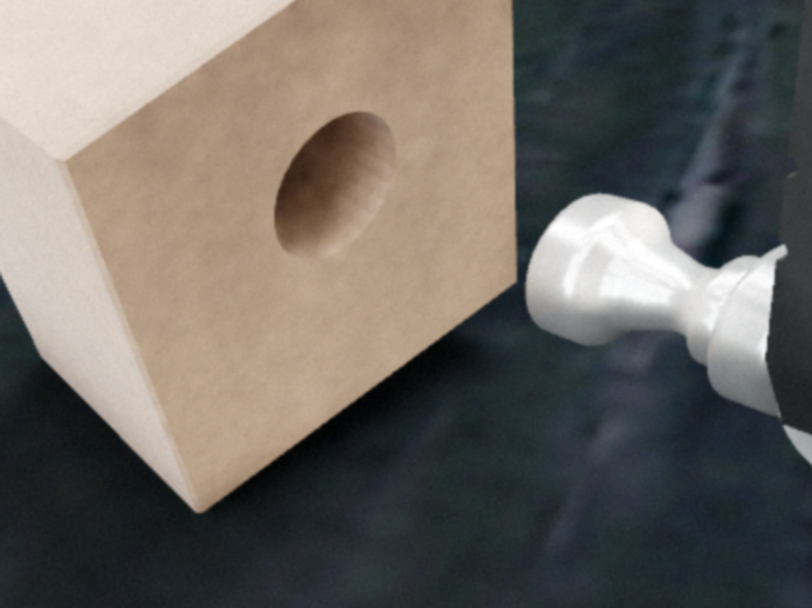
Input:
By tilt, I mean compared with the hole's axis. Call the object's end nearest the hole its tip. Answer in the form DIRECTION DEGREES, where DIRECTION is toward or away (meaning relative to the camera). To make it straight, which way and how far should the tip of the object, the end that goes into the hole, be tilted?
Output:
toward 8
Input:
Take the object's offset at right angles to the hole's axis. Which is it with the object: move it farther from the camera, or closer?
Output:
Move it closer to the camera, 4.9 mm.
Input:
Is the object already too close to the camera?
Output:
No
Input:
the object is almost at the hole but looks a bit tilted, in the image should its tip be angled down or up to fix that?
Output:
its tip should be angled up.
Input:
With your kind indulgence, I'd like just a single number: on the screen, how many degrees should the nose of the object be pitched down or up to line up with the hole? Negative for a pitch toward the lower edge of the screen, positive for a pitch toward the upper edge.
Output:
+9°
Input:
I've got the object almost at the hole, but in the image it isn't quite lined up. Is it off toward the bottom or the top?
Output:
top
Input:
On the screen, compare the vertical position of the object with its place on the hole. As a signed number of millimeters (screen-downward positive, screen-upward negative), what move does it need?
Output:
+4.5 mm
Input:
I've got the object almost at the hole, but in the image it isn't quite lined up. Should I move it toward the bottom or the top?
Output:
bottom
